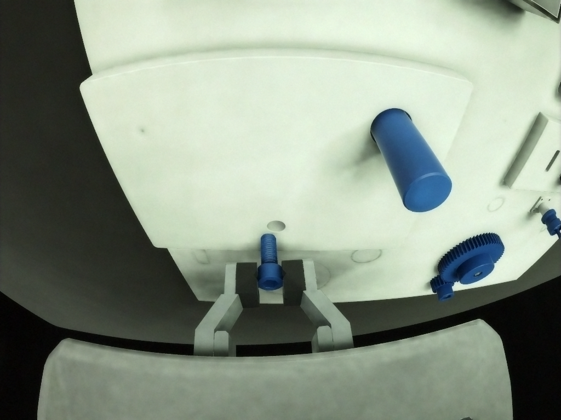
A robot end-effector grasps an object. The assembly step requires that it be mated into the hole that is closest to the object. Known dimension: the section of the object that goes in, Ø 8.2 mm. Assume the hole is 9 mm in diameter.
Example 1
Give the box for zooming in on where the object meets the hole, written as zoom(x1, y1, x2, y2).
zoom(220, 200, 320, 300)
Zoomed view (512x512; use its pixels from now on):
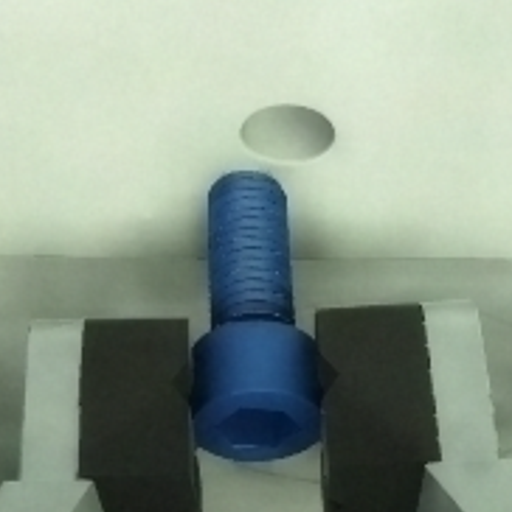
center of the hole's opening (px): [287, 136]
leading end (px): [247, 196]
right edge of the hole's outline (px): [333, 137]
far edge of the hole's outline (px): [286, 164]
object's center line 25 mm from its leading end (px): [259, 400]
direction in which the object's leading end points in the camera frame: [-0.07, -0.68, 0.73]
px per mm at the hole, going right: 10.1
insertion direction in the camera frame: [0.00, -0.74, 0.67]
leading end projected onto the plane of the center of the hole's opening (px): [247, 187]
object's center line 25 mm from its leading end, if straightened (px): [239, 411]
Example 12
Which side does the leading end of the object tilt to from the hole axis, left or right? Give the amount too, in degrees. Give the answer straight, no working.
left, 4 deg
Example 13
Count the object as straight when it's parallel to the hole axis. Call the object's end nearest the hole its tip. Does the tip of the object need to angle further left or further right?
Further right
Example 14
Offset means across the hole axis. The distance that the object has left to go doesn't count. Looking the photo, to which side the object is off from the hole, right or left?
Left
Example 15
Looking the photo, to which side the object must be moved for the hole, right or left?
Right
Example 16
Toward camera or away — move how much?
8.7 mm toward the camera.
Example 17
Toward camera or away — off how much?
8.7 mm away from the camera.
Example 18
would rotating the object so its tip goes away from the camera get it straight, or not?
no
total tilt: 6 deg
